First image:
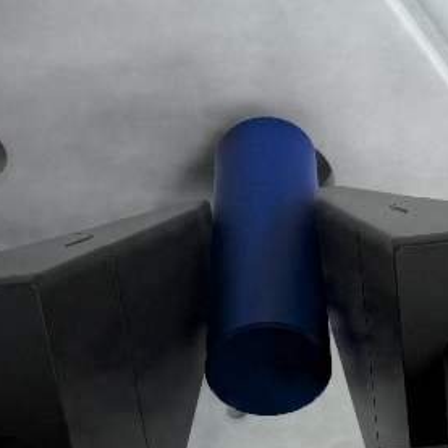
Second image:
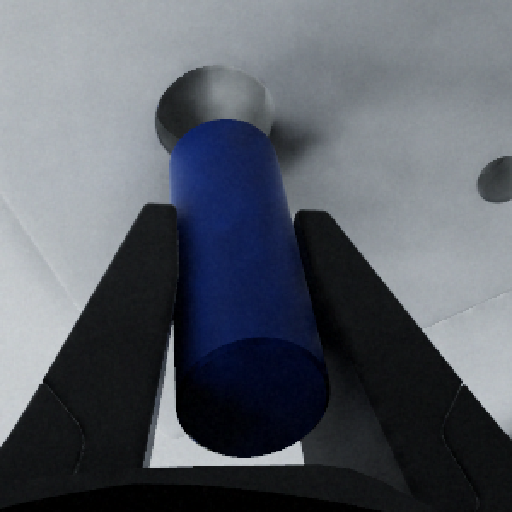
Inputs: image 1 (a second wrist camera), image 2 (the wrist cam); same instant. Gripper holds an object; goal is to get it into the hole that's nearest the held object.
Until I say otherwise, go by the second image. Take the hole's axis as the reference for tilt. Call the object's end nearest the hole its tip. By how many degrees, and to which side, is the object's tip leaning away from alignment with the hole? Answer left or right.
3 degrees, right
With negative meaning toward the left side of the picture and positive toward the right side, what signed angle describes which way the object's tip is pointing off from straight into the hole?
+3°
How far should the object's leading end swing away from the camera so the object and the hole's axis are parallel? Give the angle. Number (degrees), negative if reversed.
-2
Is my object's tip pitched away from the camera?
Yes.
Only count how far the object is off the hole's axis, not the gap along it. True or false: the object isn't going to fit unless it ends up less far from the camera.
True
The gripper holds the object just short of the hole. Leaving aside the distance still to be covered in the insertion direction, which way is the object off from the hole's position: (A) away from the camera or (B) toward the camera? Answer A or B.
A
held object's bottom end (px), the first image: [265, 157]
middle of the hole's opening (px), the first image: [281, 183]
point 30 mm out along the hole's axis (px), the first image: [272, 300]
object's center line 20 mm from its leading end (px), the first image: [266, 233]
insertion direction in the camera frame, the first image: [0.03, -0.53, 0.85]
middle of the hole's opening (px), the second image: [215, 118]
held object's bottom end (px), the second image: [223, 165]
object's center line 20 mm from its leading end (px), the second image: [233, 242]
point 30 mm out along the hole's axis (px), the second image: [244, 236]
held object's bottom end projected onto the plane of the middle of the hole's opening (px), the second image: [221, 157]
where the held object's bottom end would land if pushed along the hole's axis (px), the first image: [266, 150]
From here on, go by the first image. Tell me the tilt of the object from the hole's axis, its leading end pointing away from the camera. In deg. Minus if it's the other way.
0
